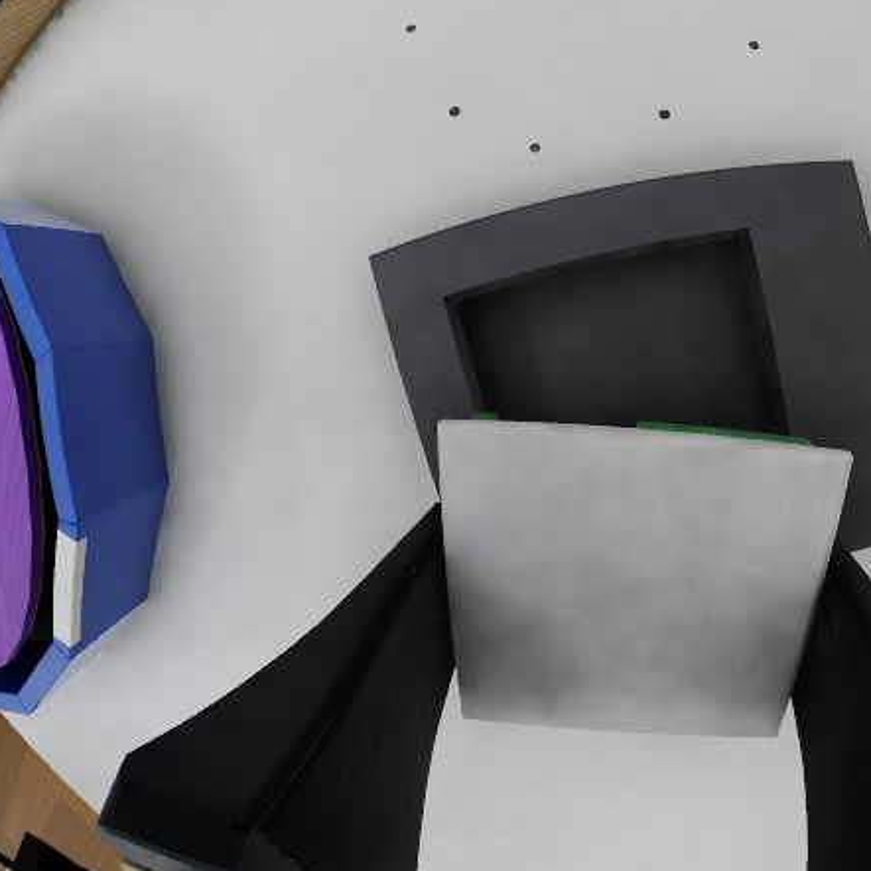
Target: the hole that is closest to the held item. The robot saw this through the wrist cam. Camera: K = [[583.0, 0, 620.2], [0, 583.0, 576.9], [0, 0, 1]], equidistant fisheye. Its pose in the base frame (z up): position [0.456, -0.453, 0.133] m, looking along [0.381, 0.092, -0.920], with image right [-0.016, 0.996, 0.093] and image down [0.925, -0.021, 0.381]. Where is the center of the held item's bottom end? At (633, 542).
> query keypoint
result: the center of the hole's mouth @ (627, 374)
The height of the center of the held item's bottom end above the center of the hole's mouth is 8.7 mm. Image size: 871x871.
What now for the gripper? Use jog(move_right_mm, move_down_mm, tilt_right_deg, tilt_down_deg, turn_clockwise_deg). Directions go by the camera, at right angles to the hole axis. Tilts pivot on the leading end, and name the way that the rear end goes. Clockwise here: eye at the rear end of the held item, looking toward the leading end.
jog(-0.3, -30.5, 6, -7, -17)
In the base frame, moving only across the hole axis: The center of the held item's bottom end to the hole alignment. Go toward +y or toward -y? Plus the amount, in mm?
-y, 0.8 mm
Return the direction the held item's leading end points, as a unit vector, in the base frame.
[-0.12, 0.11, -0.99]
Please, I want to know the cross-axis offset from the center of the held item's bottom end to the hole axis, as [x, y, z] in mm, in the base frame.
[-30.5, -0.8, 0.0]
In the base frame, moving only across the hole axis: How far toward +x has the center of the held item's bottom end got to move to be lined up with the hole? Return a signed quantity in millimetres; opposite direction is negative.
-30.5
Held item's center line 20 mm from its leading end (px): (633, 599)
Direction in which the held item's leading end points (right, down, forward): [0.02, -0.49, 0.87]
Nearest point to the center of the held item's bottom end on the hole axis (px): (632, 376)
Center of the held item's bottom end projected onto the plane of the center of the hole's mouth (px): (628, 528)
